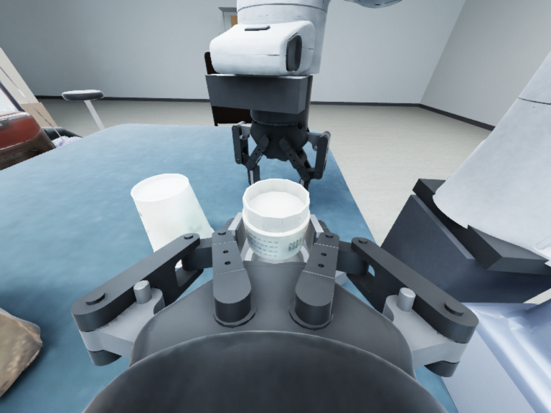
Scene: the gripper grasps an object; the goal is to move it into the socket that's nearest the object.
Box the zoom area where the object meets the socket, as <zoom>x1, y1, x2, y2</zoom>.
<zoom>200, 170, 340, 310</zoom>
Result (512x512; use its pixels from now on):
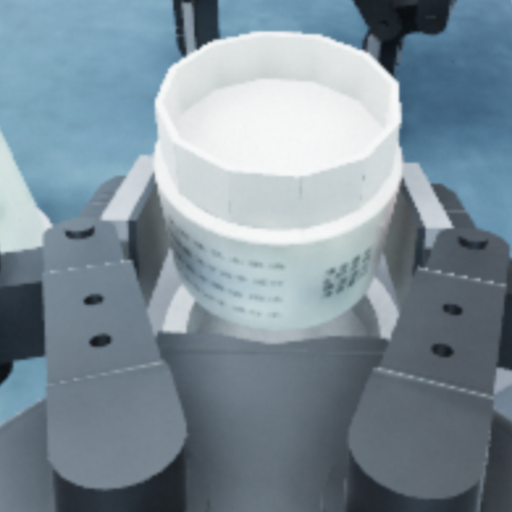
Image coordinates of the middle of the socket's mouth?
(283, 327)
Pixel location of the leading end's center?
(276, 245)
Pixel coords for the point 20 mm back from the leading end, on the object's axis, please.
(277, 183)
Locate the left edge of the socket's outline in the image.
(186, 324)
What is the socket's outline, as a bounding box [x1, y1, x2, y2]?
[186, 254, 380, 419]
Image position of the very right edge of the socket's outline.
(380, 330)
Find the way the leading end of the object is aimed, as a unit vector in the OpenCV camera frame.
[-0.01, 0.78, 0.63]
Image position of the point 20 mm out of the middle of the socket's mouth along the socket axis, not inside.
(284, 280)
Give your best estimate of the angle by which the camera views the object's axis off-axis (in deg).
41
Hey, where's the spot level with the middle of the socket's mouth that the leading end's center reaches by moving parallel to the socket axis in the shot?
(274, 340)
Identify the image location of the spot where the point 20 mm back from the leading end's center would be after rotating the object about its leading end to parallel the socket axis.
(278, 183)
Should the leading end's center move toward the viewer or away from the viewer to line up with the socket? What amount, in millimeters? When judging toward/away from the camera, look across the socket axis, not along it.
4.3 mm away
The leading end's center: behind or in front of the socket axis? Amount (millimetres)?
4.3 mm in front
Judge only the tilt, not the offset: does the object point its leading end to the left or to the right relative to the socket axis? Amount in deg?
0°
